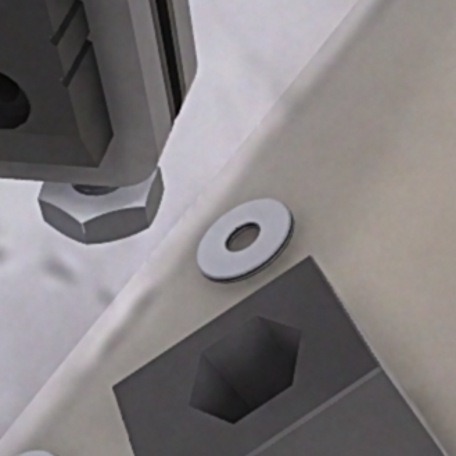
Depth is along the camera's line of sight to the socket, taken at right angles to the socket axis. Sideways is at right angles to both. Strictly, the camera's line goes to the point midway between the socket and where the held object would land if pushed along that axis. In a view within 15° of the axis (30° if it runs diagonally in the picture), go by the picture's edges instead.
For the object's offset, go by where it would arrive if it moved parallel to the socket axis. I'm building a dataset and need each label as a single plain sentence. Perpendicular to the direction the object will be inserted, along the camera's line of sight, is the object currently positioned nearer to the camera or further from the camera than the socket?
It is positioned further from the camera.
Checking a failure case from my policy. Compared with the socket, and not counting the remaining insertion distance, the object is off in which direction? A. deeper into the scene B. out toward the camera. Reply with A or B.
A
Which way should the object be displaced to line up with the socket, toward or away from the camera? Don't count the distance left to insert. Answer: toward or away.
toward
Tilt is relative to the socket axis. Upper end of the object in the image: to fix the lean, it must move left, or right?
left
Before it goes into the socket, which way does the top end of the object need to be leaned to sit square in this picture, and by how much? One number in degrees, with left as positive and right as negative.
21°
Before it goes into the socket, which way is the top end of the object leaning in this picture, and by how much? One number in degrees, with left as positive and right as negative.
-21°
